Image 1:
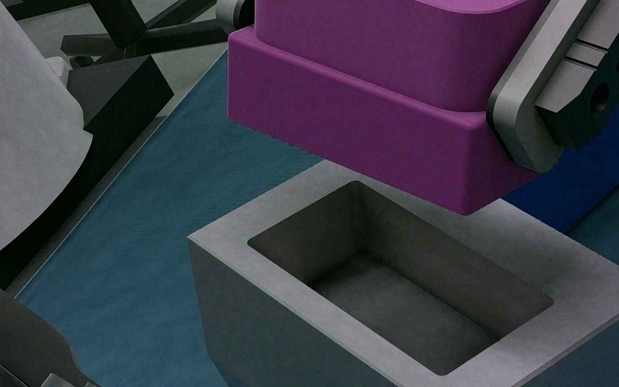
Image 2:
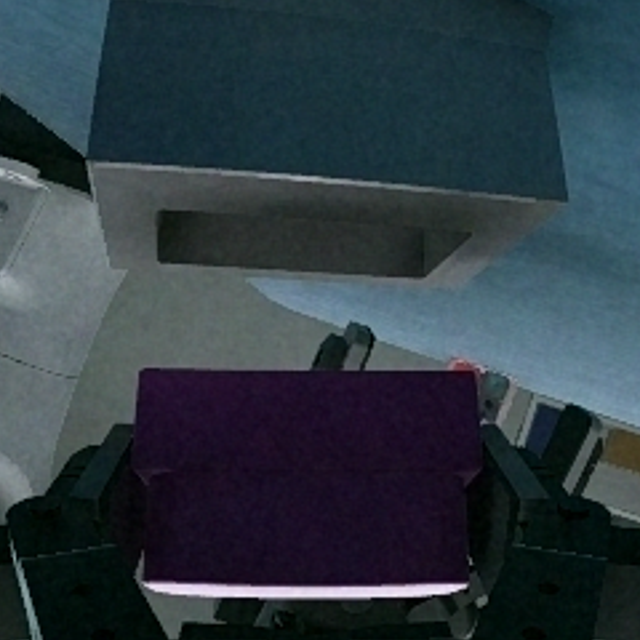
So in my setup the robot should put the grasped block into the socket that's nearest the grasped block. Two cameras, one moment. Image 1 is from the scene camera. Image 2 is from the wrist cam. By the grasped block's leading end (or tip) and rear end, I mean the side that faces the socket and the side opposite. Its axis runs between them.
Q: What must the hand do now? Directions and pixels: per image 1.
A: Tilt the grasped block's rear end 8° left and 8° towards the camera, pivoting on its leading end. Twist it 10° clockwise, as seen from its rear end. Shift the grasped block 1.2 mm left and 1.2 mm towards the camera. Then slide it straight in.
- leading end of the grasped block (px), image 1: [388, 141]
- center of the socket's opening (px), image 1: [395, 270]
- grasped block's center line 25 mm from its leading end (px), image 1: [395, 26]
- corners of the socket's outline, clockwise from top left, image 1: [243, 242], [355, 178], [558, 301], [441, 378]
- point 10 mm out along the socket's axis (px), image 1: [391, 233]
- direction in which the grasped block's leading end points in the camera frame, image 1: [-0.03, 0.89, 0.46]
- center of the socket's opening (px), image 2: [306, 248]
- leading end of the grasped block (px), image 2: [306, 398]
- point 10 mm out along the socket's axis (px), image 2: [306, 293]
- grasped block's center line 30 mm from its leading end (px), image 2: [306, 547]
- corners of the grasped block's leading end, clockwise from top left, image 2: [137, 366], [477, 369], [445, 420], [163, 419]
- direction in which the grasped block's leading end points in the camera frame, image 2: [0.01, -0.88, 0.48]
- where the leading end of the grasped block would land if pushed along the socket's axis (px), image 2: [307, 245]
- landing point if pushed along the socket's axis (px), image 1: [400, 266]
